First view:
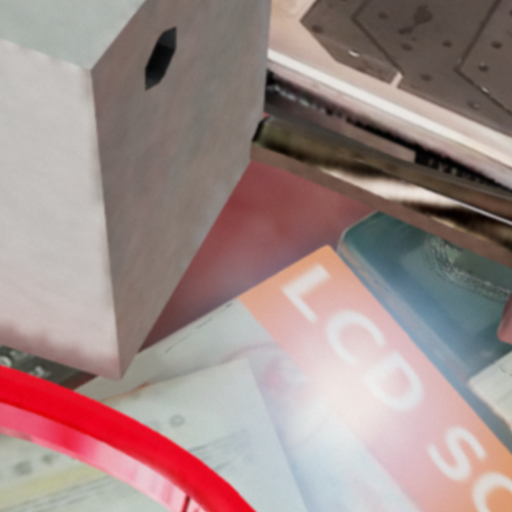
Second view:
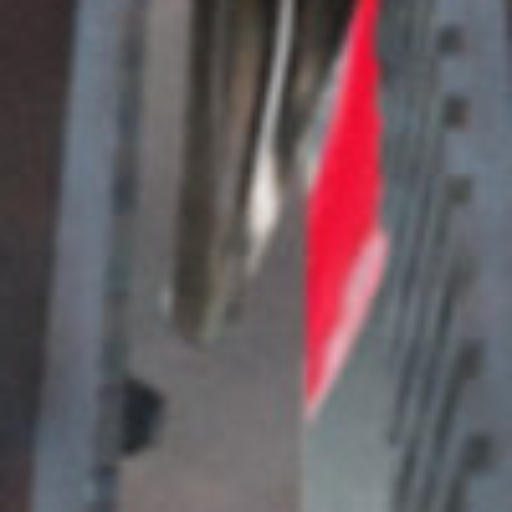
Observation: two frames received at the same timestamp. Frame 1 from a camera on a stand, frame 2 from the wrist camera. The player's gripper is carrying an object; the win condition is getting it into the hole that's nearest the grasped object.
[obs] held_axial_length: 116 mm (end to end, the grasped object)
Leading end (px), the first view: (257, 136)
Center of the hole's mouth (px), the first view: (161, 58)
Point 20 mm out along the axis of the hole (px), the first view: (331, 119)
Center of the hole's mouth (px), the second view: (110, 414)
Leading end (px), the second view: (200, 315)
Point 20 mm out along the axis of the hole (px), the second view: (133, 272)
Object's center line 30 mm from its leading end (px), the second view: (248, 53)
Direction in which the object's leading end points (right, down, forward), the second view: [-0.10, 0.66, 0.75]
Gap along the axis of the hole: 13.4 mm
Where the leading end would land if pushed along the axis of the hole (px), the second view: (181, 407)
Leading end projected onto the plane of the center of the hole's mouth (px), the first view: (139, 94)

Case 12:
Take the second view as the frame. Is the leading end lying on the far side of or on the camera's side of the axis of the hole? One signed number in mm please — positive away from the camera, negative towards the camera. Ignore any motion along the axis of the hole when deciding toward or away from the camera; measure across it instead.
1.6

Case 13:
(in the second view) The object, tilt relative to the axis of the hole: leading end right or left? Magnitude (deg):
Right, 1°

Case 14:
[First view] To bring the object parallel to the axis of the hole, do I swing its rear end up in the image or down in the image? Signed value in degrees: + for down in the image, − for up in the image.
0
